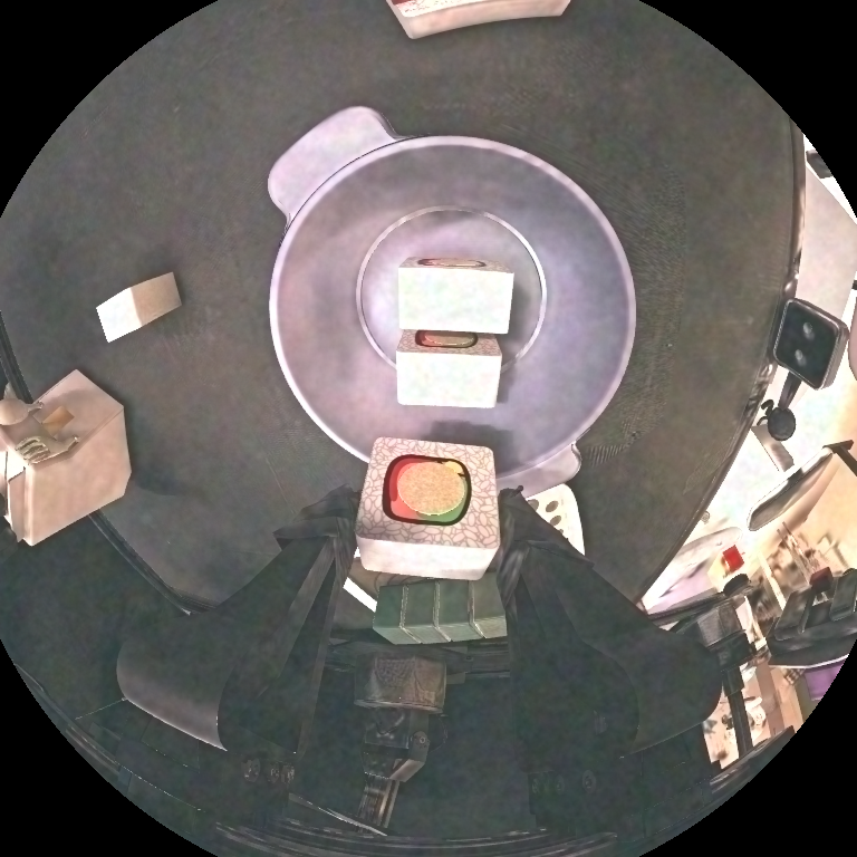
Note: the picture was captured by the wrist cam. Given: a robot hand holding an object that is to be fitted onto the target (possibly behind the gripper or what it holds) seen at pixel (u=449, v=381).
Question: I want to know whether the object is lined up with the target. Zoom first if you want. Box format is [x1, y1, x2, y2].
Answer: [230, 290, 550, 610]
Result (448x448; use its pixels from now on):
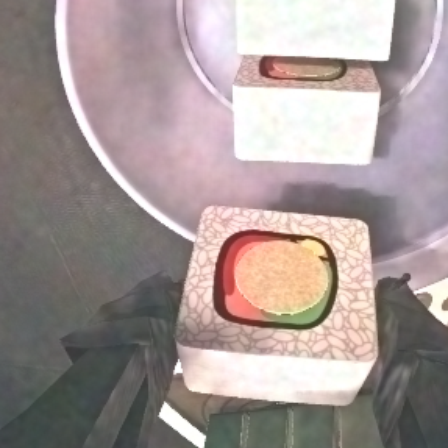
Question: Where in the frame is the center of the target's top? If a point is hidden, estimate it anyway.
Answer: [306, 127]
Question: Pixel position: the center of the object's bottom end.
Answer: [288, 168]
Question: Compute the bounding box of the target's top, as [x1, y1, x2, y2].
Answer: [235, 86, 380, 166]
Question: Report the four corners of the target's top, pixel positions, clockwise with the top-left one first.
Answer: [235, 86], [380, 92], [371, 166], [238, 161]
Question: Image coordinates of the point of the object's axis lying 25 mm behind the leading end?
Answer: [282, 242]
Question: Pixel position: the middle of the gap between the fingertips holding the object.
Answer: [278, 288]
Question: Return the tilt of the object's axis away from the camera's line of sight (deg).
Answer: 39
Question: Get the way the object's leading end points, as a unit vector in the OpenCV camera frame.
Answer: [0.07, -0.67, 0.74]
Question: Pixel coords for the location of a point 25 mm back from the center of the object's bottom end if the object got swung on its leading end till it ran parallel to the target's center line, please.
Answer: [283, 231]
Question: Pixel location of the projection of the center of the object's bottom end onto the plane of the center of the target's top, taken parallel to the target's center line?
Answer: [289, 155]
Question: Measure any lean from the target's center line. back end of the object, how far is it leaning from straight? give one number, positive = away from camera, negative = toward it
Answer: +7°
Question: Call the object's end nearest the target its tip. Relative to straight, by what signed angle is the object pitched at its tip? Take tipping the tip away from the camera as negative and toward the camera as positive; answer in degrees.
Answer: +7°
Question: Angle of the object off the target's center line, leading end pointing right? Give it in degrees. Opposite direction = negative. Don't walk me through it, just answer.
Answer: 1
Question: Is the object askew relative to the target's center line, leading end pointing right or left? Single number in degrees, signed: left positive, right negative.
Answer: -1
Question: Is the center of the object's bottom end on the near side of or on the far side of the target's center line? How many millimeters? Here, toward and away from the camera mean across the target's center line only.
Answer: 9 mm to the far side
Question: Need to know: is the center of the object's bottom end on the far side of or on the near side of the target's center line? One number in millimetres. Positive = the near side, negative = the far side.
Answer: -9
